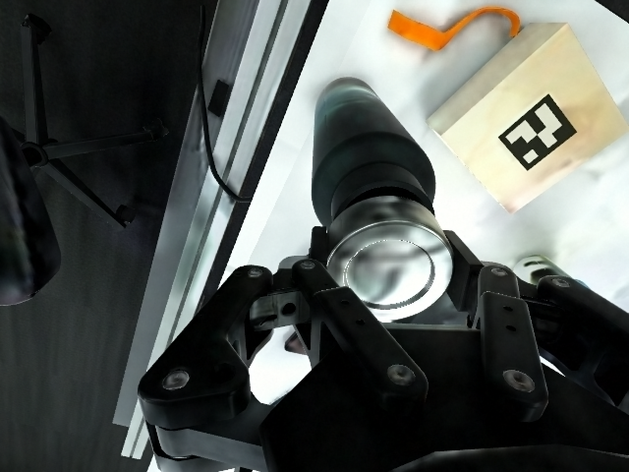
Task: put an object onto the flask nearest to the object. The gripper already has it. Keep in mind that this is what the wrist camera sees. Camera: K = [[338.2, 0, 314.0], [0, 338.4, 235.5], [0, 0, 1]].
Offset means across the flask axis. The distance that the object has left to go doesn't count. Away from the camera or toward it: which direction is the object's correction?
Toward the camera.
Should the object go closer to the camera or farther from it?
Closer
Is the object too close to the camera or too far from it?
Too far
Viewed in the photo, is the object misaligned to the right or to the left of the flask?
Left
